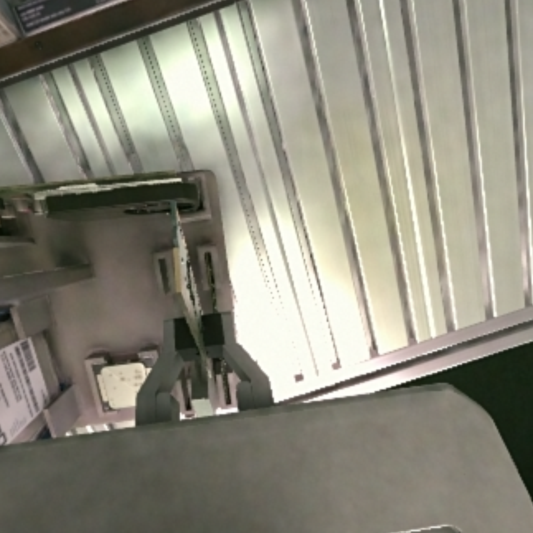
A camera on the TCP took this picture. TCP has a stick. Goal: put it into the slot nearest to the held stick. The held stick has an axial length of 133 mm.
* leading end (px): [208, 356]
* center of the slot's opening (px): [198, 363]
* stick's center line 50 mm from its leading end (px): [202, 335]
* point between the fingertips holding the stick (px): [198, 317]
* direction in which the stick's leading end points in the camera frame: [0.01, 0.41, 0.91]
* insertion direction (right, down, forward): [0.09, 0.66, 0.74]
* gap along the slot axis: 5.2 mm
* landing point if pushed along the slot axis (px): [209, 359]
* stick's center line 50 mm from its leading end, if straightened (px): [197, 312]
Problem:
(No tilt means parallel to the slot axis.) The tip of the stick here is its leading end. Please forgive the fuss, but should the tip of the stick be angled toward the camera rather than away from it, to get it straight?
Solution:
Yes
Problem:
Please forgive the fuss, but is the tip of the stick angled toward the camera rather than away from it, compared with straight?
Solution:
No
